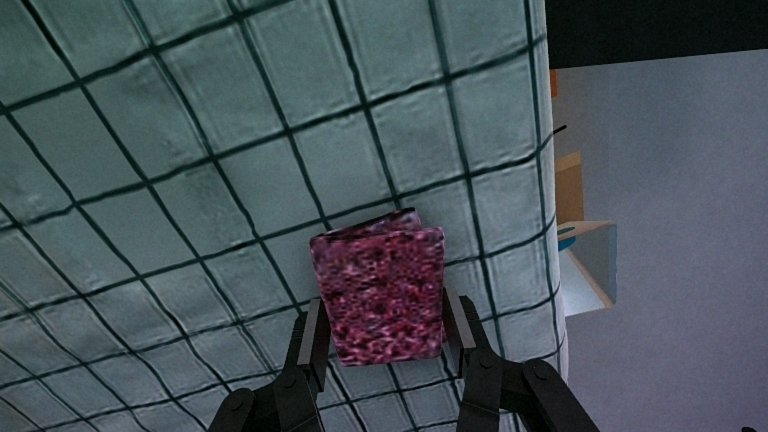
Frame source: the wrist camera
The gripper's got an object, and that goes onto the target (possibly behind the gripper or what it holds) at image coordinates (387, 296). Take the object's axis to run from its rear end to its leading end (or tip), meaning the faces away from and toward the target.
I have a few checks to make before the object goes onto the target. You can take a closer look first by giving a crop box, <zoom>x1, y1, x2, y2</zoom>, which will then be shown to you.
<zoom>260, 100, 550, 390</zoom>
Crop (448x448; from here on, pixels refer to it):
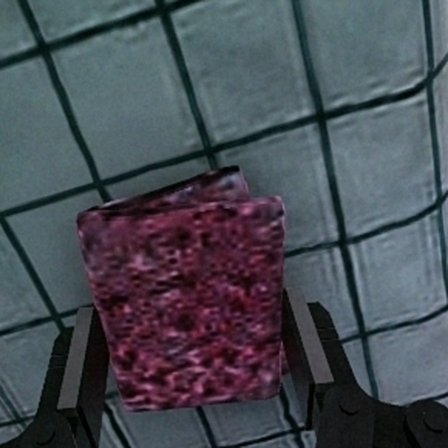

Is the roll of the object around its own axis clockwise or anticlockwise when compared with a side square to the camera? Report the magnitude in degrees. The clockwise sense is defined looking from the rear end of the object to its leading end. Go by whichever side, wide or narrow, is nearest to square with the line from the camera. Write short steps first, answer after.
Across its leading end, its midline runs from [103, 321] to [281, 304]
Square to the camera, that would run from [102, 319] to [281, 306]
So it's rolled about 2° anticlockwise
Answer: Anticlockwise, 2°

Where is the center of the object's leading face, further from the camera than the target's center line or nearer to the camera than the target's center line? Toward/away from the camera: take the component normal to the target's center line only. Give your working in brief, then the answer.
Leading end at [192, 313], target at [196, 304]
Gap along the axis ≈ 12.3 mm
Pushed straight on, it lands at [191, 290]
Its miss has a component of 13.5 px nearer to the camera
Scale that way ≈ 2.18 px/mm
Offset = 13.5 / 2.18 = 6.2 mm
Answer: Nearer

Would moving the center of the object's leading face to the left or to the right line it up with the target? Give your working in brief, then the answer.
Leading end at [192, 313], target at [196, 304]
Gap along the axis ≈ 12.3 mm
Pushed straight on, it lands at [191, 290]
Its miss has a component of 4.1 px to the left
Scale that way ≈ 2.69 px/mm
Offset = 4.1 / 2.69 = 1.5 mm
Answer: Right

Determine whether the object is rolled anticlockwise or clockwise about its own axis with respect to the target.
Clockwise

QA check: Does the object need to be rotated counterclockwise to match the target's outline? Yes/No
Yes

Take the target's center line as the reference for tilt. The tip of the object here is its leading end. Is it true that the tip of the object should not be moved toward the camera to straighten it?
Yes

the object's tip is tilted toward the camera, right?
yes
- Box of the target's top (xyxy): [68, 168, 303, 409]
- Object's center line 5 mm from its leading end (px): [193, 324]
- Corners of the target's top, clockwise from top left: [68, 219], [242, 168], [303, 374], [160, 409]
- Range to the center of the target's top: 17.7 cm
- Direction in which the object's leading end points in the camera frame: [-0.05, -0.52, 0.85]
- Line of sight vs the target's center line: 39°
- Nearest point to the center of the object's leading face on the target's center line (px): [197, 327]
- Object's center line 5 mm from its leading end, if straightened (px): [192, 323]
